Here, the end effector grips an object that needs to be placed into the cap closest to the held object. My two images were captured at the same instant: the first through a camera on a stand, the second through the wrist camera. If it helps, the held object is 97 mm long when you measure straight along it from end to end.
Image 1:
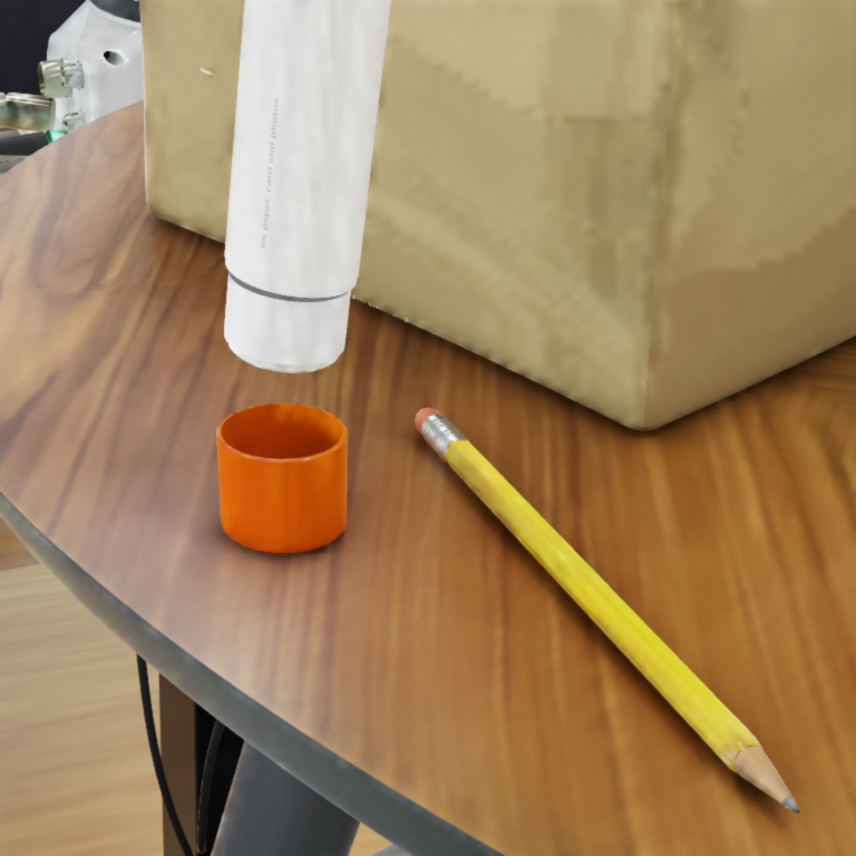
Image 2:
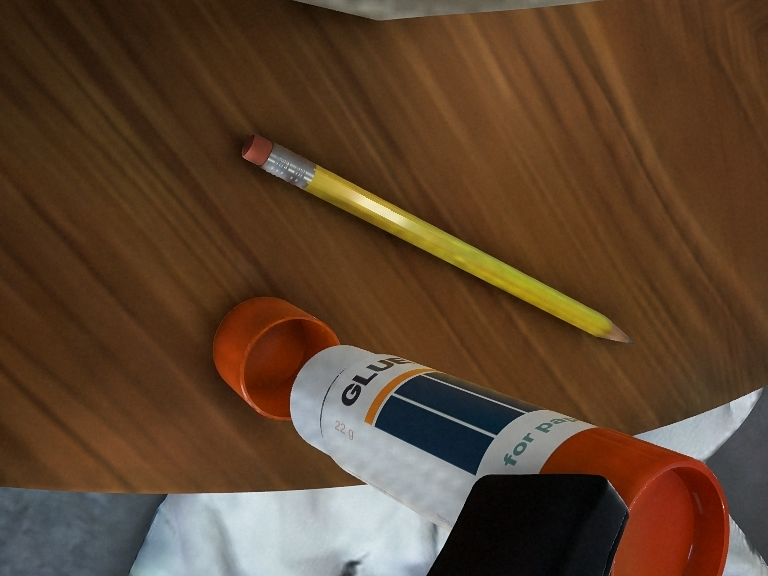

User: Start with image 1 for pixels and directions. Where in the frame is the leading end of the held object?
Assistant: (283, 351)
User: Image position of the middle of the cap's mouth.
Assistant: (281, 431)
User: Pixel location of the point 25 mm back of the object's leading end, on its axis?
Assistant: (295, 237)
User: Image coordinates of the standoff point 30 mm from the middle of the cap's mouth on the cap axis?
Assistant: (279, 301)
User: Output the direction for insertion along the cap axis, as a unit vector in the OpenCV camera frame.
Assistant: [-0.02, 0.88, 0.47]
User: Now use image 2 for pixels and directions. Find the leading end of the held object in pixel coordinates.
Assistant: (332, 394)
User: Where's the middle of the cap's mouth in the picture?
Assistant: (292, 368)
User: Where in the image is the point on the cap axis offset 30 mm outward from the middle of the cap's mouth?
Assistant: (345, 405)
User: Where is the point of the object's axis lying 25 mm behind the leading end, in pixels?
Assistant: (391, 419)
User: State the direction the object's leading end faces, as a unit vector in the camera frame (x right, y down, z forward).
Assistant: [-0.54, -0.10, 0.84]
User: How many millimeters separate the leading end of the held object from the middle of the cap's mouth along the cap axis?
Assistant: 19.6 mm
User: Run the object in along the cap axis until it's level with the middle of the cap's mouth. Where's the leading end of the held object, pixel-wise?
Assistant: (299, 371)
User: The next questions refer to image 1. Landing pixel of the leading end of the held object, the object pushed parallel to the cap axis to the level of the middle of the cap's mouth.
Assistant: (284, 436)
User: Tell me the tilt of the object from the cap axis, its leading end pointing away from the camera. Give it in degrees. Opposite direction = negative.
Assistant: -1
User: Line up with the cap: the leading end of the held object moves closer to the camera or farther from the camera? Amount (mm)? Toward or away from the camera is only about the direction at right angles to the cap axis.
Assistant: 2.0 mm farther
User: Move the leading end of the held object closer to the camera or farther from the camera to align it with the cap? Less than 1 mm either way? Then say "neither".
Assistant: farther
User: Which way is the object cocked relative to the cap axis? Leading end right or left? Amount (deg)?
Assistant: 7° left
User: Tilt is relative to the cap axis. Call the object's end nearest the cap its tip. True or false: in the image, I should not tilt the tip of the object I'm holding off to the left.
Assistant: True
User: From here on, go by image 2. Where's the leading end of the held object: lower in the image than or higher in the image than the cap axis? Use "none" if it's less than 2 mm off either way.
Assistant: none
